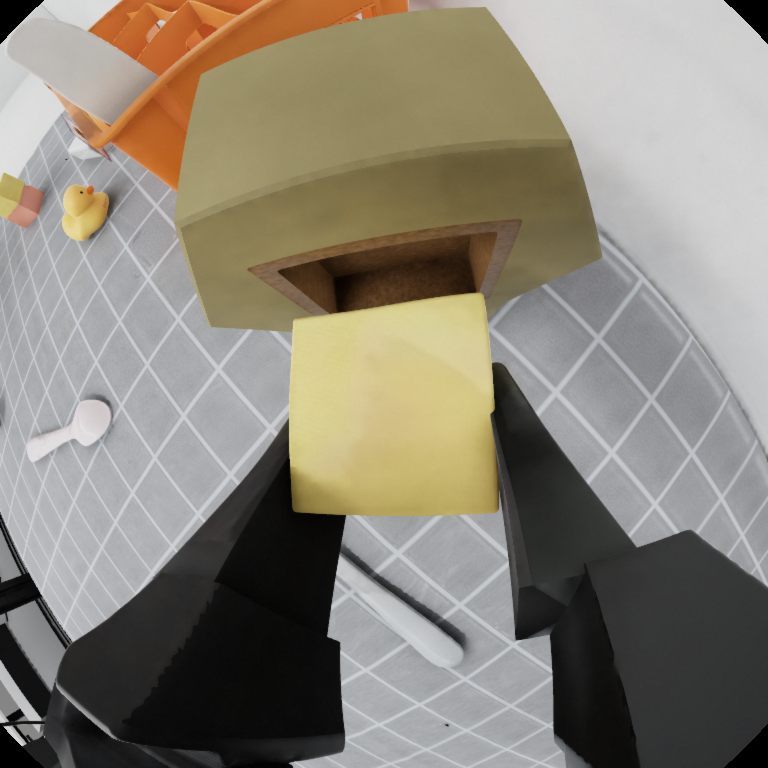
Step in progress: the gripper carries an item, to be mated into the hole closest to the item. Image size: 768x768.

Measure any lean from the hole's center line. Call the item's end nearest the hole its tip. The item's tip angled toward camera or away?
away
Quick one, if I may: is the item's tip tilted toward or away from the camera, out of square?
Away
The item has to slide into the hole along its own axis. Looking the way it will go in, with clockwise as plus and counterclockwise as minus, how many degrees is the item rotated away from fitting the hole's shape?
-7°
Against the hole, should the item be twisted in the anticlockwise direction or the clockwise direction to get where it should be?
clockwise
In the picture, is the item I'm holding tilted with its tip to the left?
No
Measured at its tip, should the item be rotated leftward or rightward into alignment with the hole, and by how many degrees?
Leftward, 6°
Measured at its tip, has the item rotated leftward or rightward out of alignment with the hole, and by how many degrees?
Rightward, 6°
